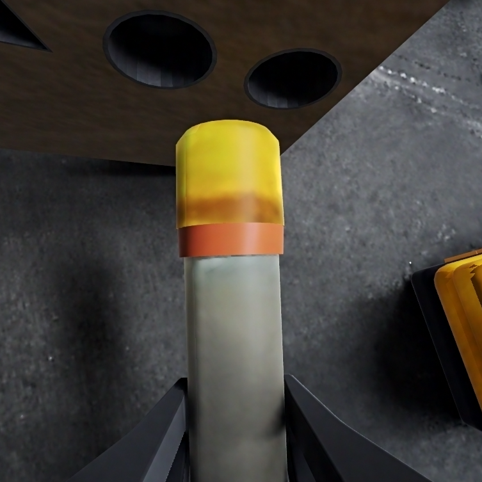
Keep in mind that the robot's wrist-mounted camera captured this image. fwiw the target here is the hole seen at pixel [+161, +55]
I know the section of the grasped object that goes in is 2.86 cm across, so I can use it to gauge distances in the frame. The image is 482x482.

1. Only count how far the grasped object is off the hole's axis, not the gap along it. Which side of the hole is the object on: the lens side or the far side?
the lens side
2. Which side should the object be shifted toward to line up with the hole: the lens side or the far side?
the far side
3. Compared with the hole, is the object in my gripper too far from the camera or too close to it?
It's too close to the camera.
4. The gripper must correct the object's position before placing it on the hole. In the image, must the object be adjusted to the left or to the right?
To the left
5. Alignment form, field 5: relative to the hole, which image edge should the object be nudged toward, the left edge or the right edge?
Left edge
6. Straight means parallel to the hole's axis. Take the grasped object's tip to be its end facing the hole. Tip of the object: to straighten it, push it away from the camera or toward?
Away
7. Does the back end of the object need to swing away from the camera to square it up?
No
